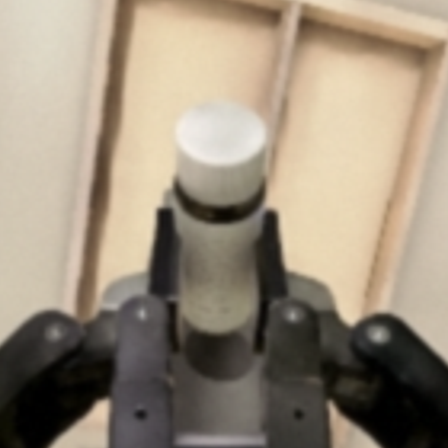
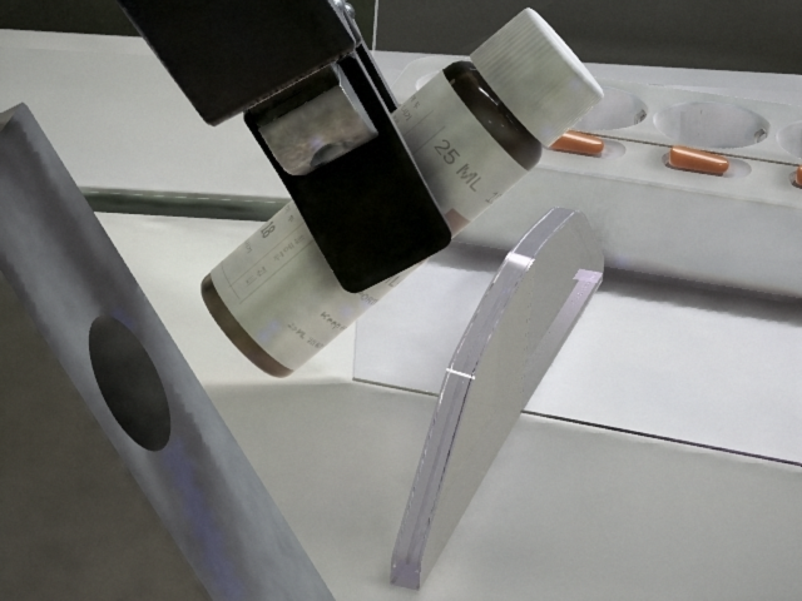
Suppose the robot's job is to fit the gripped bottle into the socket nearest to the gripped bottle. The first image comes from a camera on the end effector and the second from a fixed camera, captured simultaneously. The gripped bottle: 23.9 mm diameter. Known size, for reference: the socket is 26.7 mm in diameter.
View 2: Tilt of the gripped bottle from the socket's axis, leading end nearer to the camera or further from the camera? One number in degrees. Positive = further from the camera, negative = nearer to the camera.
-7

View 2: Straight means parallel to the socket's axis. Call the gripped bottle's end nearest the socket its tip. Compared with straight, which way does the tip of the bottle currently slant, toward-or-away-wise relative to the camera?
Toward the camera

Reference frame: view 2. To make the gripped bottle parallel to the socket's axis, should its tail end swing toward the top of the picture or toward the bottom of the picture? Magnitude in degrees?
16 degrees down

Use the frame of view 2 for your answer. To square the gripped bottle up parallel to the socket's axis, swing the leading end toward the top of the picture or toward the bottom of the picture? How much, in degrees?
16 degrees up

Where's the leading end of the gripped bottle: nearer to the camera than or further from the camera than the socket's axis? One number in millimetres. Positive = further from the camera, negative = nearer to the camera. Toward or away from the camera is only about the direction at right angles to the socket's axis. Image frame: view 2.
6.2

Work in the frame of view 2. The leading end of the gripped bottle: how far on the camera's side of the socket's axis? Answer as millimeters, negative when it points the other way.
-6.2
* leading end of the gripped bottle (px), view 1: (216, 306)
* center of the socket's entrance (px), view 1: (219, 351)
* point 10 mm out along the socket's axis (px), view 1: (225, 334)
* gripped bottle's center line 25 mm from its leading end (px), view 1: (217, 264)
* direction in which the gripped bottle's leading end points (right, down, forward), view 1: [-0.04, 0.51, 0.86]
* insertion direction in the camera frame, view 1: [-0.24, 0.67, 0.70]
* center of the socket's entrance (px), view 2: (130, 383)
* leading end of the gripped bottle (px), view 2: (240, 332)
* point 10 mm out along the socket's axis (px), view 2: (177, 361)
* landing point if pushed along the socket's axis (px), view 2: (142, 377)
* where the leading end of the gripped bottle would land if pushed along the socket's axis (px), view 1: (203, 345)
